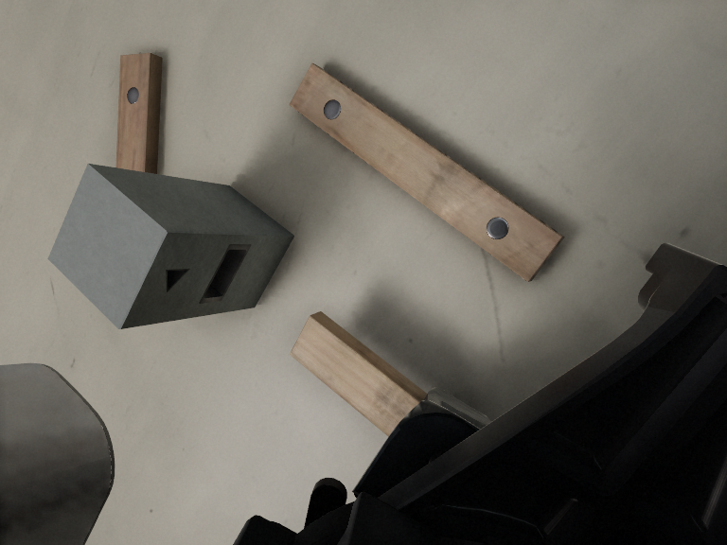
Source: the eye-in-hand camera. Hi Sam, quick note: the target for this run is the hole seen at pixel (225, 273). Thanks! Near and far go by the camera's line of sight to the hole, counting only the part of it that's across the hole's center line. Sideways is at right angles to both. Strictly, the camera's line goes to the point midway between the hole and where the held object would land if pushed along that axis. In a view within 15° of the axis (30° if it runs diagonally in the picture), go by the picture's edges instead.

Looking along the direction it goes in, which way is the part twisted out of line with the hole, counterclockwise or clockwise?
It's twisted 7° counterclockwise out of line.
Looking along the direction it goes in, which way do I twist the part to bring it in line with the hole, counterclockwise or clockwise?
Twist it 7° clockwise.
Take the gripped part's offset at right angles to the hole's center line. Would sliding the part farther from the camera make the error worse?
Yes
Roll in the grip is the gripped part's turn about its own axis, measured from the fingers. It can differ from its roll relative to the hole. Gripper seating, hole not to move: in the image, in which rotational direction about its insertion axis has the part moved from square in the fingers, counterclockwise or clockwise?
Counterclockwise
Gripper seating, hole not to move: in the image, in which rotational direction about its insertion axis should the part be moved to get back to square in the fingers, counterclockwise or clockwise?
Clockwise
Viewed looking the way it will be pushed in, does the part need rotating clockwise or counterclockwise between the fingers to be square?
clockwise
